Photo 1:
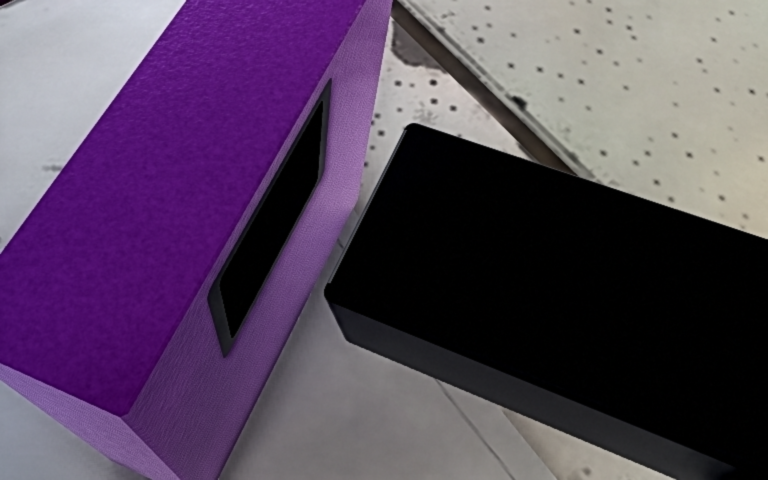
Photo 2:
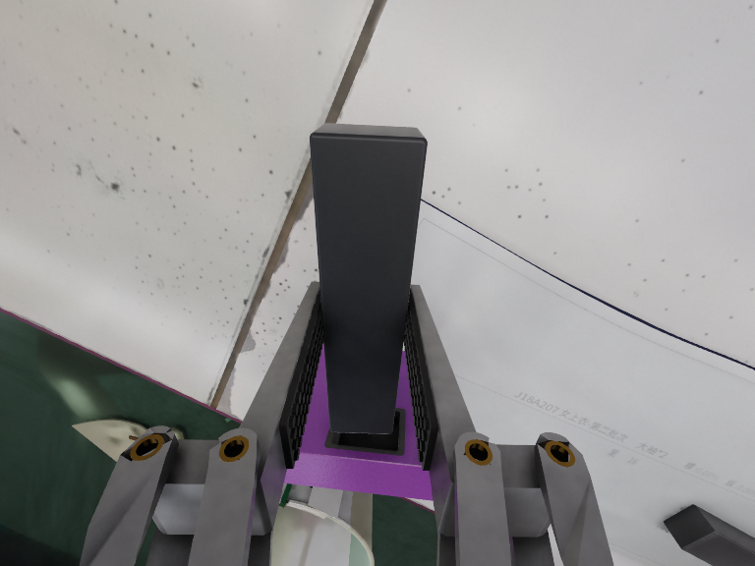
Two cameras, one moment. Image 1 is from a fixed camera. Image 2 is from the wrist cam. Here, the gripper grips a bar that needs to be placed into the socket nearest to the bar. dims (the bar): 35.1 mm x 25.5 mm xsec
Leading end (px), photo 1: (373, 233)
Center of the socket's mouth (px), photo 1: (276, 223)
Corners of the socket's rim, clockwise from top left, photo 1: (323, 97), (317, 180), (232, 340), (218, 282)
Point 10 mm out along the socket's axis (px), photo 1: (324, 243)
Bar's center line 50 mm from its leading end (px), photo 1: (650, 338)
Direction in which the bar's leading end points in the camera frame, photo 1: [-0.91, -0.34, 0.24]
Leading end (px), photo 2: (362, 413)
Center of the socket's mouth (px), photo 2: (367, 426)
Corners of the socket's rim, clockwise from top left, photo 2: (341, 405), (400, 411), (398, 451), (330, 444)
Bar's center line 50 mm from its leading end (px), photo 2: (363, 353)
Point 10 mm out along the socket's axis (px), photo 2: (367, 414)
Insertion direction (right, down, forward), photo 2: [-0.02, 0.92, 0.39]
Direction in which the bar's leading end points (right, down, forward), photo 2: [-0.04, 0.84, 0.55]
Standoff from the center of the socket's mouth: 18.2 mm
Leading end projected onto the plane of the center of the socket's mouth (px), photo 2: (362, 436)
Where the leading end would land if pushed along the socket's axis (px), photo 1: (281, 194)

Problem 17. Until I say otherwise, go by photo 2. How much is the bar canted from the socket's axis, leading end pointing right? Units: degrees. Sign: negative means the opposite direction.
-1

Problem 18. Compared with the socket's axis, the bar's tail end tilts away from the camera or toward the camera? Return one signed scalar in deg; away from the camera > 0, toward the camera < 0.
-10

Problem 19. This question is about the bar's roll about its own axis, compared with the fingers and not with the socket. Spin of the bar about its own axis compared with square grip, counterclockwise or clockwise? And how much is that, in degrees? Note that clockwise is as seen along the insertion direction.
Clockwise, 1°

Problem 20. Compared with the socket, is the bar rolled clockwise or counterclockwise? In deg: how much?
Counterclockwise, 6°

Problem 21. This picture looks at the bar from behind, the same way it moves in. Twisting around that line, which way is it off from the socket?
Counterclockwise.

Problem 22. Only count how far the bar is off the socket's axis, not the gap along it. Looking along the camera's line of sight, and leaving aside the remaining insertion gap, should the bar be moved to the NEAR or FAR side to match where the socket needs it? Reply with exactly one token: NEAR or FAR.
FAR

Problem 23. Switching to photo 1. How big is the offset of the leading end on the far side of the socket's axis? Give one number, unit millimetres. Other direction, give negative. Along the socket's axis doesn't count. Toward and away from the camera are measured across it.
-5.7

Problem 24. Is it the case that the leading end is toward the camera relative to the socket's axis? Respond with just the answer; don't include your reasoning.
Yes
